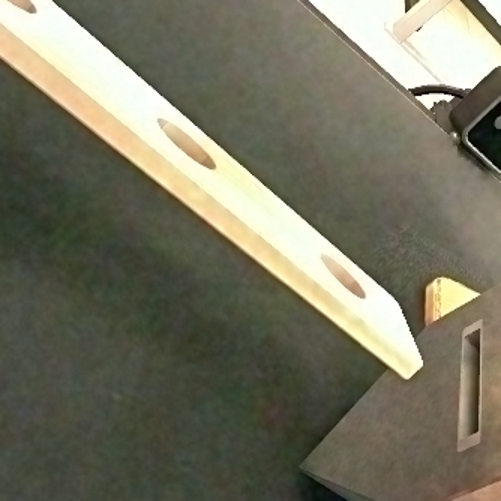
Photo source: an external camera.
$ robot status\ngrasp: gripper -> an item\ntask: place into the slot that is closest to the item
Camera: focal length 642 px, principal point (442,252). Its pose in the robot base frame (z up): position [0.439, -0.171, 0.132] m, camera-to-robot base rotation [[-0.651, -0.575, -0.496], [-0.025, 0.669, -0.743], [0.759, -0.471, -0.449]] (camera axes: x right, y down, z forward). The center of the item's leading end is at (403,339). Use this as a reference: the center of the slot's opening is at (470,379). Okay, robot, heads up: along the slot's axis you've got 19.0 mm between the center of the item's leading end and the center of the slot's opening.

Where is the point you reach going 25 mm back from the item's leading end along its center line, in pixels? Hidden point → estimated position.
(317,268)

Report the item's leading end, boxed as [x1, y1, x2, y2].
[384, 301, 426, 384]

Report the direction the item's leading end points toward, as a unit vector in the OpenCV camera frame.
[0.64, 0.62, 0.45]

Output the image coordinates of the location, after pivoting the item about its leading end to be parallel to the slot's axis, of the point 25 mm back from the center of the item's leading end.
(317,267)

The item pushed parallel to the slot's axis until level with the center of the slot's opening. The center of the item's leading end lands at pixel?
(460,386)

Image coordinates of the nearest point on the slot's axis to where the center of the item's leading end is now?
(414,332)

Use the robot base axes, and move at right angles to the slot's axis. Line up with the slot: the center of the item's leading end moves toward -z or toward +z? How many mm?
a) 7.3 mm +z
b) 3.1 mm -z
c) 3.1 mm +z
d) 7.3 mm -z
c

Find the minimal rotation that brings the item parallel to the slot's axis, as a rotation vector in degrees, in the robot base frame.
[0, 0, -1]

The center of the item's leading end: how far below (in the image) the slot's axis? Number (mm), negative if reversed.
2.7

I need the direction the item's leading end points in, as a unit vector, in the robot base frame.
[-1.00, 0.06, -0.01]

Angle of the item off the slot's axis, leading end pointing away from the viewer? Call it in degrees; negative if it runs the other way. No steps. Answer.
0.8

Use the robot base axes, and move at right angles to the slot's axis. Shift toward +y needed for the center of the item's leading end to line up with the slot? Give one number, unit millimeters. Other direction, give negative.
-0.4

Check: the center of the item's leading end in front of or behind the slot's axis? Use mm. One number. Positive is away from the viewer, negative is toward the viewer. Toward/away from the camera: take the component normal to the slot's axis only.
1.6

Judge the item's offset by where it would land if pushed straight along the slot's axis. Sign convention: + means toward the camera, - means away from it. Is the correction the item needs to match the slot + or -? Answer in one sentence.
The correction is +.

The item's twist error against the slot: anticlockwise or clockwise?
The twist error is anticlockwise.

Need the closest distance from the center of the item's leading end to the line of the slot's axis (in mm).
3.1
